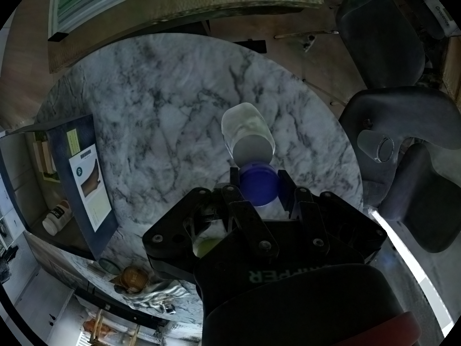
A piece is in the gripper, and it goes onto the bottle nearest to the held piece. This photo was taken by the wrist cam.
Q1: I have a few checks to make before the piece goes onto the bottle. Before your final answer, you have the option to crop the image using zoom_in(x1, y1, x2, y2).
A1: zoom_in(190, 100, 330, 240)
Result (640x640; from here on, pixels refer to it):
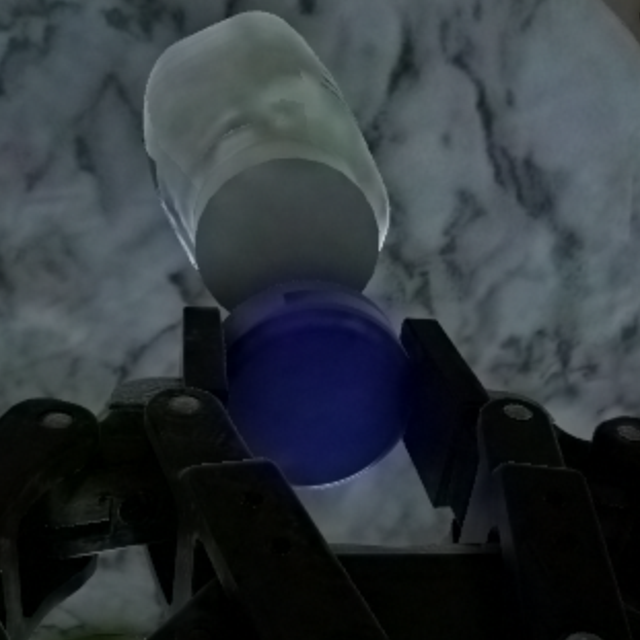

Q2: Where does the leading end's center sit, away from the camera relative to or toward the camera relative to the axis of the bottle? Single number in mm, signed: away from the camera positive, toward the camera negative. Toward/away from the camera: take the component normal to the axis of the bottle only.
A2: 25.1

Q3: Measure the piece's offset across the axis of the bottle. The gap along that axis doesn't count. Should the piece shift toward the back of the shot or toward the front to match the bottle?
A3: Toward the front

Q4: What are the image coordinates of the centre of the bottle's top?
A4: [288, 247]

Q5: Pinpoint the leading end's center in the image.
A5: [303, 367]

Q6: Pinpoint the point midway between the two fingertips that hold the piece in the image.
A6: [305, 353]

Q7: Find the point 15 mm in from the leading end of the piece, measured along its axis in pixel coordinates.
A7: [313, 405]

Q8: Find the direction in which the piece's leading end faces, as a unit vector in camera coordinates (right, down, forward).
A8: [0.00, -0.44, 0.90]

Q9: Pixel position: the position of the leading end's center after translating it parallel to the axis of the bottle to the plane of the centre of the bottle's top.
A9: [301, 361]

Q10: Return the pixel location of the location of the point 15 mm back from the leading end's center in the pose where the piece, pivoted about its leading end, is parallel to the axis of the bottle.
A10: [312, 405]
